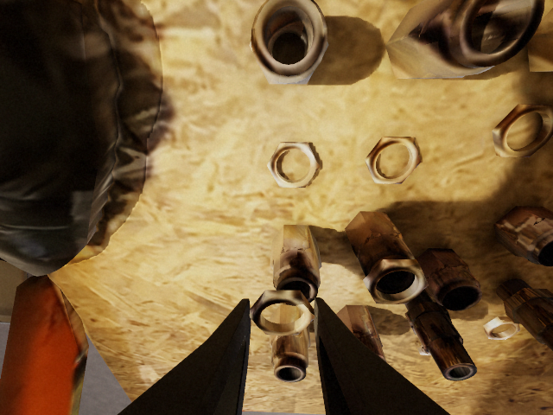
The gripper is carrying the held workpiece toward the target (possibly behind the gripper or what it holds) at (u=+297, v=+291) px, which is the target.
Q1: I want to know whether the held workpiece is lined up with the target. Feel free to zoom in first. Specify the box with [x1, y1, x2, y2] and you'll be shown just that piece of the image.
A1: [230, 240, 340, 350]
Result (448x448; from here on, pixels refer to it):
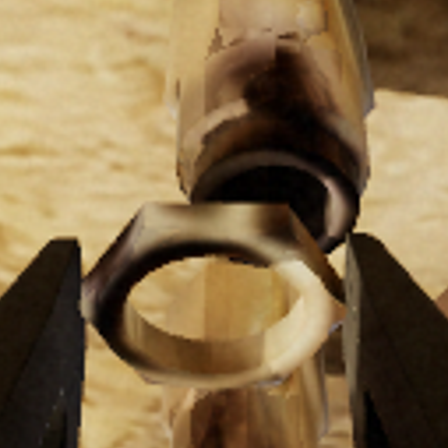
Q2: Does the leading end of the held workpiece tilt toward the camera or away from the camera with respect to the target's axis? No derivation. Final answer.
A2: Toward
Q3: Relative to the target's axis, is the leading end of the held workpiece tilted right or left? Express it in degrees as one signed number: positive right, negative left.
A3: -2
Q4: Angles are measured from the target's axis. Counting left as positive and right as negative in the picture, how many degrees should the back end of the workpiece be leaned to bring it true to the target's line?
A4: 2°
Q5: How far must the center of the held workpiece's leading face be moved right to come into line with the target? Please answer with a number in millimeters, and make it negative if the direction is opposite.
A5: 7.1
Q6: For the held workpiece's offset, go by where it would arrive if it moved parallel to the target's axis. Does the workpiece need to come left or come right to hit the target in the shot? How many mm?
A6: Right, 7.1 mm
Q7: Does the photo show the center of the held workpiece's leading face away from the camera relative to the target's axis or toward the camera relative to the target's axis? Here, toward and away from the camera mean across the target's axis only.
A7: Toward
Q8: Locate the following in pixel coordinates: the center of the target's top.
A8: [274, 209]
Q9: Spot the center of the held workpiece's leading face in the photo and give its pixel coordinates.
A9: [213, 285]
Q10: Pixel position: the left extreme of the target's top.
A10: [188, 208]
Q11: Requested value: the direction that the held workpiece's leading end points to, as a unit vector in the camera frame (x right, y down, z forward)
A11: [0.01, -0.49, 0.87]
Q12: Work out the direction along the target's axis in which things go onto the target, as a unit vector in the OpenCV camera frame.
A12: [0.04, -0.46, 0.89]
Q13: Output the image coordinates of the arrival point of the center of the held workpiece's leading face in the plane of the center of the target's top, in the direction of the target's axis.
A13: [216, 182]
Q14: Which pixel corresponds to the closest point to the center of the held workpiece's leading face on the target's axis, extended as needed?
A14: [279, 313]
